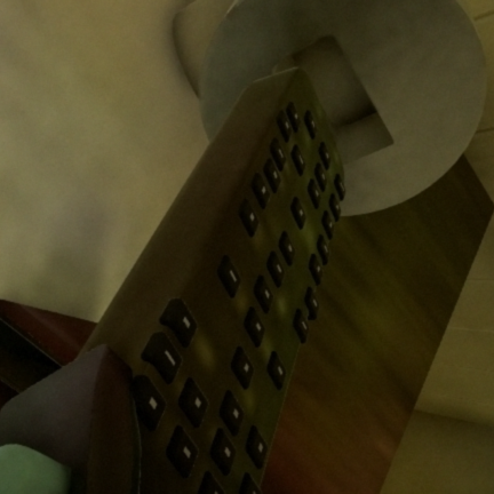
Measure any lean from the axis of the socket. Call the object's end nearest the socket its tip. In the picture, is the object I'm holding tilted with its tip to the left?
No
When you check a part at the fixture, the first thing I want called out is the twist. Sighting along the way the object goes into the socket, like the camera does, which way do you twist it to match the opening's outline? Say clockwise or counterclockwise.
counterclockwise
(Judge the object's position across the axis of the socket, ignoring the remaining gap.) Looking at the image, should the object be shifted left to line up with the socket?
No
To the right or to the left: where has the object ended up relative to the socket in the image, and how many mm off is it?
To the left, 8.3 mm
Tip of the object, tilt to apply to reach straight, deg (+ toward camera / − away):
-2°
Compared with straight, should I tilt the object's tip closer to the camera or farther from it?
Farther from the camera.
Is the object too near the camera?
Yes
